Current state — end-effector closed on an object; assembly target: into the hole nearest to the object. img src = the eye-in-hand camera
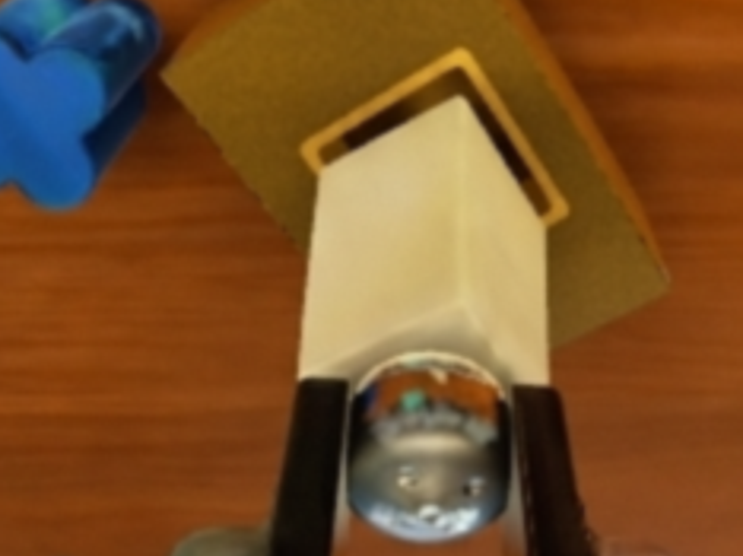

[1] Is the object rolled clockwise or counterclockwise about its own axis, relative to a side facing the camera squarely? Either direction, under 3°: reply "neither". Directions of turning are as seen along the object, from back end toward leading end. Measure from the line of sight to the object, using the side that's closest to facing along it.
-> counterclockwise

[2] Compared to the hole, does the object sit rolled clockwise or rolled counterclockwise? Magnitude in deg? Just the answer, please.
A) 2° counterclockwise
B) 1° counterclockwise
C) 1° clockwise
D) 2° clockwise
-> D

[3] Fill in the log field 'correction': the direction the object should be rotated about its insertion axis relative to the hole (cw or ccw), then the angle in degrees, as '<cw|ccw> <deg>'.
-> ccw 2

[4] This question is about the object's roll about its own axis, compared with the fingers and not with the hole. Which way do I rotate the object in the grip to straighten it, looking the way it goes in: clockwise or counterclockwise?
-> clockwise

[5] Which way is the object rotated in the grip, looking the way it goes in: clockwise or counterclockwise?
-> counterclockwise

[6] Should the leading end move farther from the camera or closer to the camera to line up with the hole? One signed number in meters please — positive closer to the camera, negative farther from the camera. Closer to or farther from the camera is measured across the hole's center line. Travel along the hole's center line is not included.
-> 0.003

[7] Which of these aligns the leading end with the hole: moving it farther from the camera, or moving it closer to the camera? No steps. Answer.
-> closer

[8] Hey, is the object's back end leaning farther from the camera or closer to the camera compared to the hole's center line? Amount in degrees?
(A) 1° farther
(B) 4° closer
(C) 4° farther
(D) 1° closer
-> C

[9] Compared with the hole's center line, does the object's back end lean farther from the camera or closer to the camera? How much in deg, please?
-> farther, 4°

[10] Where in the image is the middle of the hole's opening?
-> (436, 180)

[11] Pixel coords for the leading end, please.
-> (434, 198)

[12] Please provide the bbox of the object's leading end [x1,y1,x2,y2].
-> [316, 90, 547, 292]

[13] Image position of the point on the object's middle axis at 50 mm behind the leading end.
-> (430, 369)

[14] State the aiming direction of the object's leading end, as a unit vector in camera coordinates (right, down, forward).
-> [-0.02, -0.61, 0.79]

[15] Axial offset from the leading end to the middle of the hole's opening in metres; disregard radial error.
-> 0.002 m

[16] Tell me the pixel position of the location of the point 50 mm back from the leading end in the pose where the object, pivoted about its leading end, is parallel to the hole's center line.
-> (431, 351)

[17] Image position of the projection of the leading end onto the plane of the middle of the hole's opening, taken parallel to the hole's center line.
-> (434, 192)

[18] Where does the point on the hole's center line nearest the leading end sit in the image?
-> (436, 185)
